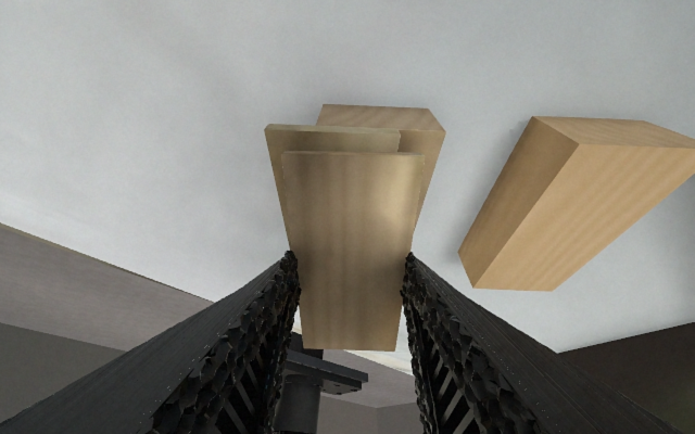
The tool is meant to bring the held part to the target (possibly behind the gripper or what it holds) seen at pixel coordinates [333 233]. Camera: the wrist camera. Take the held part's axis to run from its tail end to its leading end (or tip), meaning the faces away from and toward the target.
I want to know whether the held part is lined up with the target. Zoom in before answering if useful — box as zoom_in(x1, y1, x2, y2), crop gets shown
zoom_in(160, 24, 570, 434)
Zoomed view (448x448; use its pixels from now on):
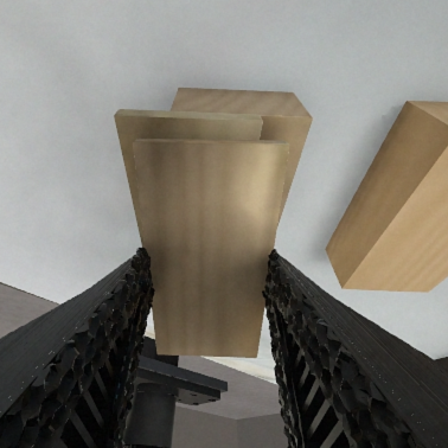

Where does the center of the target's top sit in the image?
(189, 228)

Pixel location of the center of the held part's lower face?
(208, 264)

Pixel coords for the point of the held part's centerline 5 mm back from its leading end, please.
(208, 272)

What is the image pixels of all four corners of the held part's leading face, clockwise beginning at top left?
(137, 138), (285, 140), (255, 347), (159, 343)

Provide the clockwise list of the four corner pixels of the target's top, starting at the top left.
(111, 114), (264, 120), (232, 290), (149, 286)

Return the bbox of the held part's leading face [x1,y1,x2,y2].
[137, 138, 285, 347]

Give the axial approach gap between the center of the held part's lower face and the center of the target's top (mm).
15.9 mm

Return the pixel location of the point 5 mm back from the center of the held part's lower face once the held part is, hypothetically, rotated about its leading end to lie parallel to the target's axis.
(208, 274)

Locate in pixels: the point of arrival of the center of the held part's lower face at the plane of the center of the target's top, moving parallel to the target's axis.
(209, 235)

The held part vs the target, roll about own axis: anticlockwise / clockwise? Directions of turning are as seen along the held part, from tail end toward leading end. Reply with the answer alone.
anticlockwise

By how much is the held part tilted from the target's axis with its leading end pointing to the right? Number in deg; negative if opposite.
1

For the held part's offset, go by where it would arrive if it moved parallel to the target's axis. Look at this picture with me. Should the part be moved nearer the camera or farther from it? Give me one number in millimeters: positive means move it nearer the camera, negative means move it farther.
+3.4 mm

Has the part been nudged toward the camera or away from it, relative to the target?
Away from it

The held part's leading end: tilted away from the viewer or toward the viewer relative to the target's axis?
away

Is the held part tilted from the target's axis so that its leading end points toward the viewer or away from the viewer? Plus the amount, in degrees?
away, 16°
